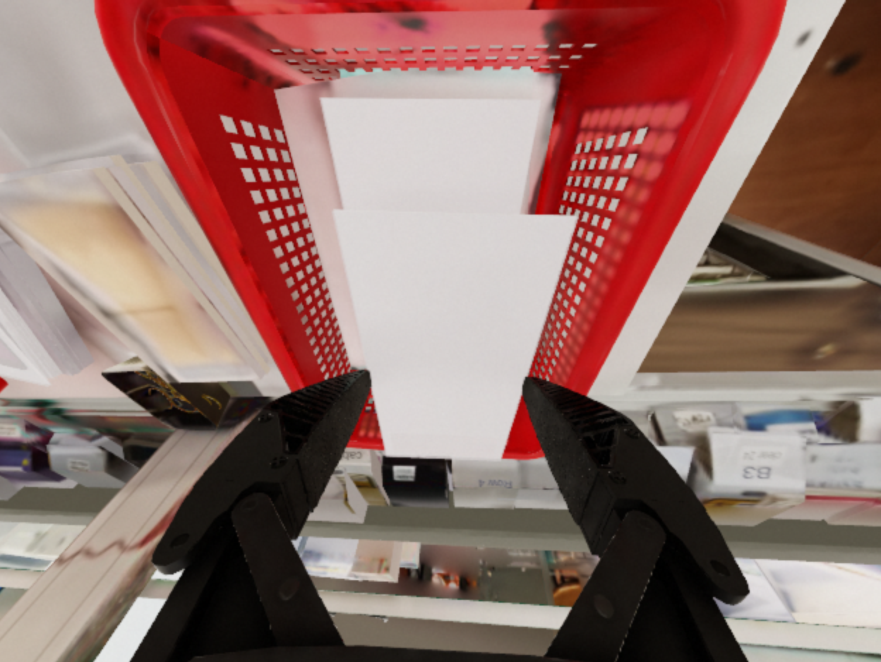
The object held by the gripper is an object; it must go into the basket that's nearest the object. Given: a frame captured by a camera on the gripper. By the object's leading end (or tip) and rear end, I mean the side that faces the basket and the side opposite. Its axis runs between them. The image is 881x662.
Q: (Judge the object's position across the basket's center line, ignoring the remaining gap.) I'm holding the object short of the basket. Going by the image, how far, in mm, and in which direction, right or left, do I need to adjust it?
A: 12.6 mm, left
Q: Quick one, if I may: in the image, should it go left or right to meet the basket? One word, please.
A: left
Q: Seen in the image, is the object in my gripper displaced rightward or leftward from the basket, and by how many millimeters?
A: Rightward, 12.6 mm
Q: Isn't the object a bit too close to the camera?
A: No
